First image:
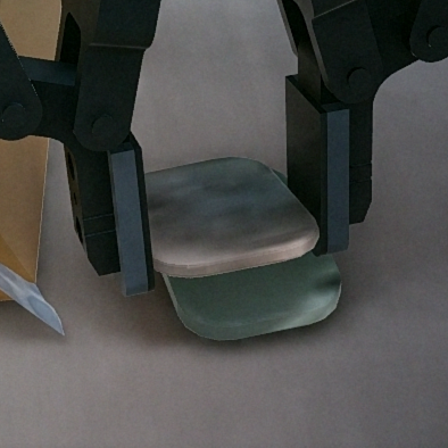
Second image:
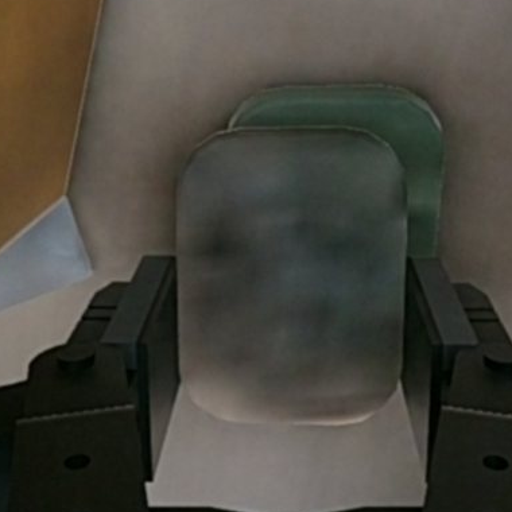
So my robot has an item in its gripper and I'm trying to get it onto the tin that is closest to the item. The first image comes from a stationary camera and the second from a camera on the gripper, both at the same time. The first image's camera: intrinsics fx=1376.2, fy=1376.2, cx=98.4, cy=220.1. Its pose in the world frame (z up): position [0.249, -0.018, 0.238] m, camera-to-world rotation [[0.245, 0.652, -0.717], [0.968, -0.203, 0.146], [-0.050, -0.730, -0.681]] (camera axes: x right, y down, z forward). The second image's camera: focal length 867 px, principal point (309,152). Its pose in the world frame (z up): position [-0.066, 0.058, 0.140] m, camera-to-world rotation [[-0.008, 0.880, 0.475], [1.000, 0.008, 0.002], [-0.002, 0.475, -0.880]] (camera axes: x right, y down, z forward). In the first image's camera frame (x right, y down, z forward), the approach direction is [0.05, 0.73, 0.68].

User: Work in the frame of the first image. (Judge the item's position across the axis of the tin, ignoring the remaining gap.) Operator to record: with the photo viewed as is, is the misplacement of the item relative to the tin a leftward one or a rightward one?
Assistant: Leftward
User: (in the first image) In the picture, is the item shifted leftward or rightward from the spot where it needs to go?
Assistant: It's shifted leftward.
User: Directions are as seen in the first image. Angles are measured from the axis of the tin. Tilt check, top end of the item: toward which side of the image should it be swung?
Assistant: Right
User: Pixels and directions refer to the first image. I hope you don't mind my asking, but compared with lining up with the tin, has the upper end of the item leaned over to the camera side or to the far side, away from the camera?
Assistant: Far side
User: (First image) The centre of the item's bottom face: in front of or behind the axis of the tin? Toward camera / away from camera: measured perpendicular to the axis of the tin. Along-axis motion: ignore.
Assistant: In front
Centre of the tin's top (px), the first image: (237,239)
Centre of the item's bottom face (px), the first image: (212,220)
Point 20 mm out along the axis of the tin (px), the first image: (239,176)
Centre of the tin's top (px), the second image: (331,229)
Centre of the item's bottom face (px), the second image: (290,275)
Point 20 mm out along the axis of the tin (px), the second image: (333,297)
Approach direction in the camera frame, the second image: [0.00, -0.48, 0.88]
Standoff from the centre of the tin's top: 10.5 mm
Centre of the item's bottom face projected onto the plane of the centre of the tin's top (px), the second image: (291,241)
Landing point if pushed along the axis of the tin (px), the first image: (212,252)
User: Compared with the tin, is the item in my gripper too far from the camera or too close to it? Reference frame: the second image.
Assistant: It's too far from the camera.
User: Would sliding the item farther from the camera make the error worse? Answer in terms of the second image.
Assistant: Yes
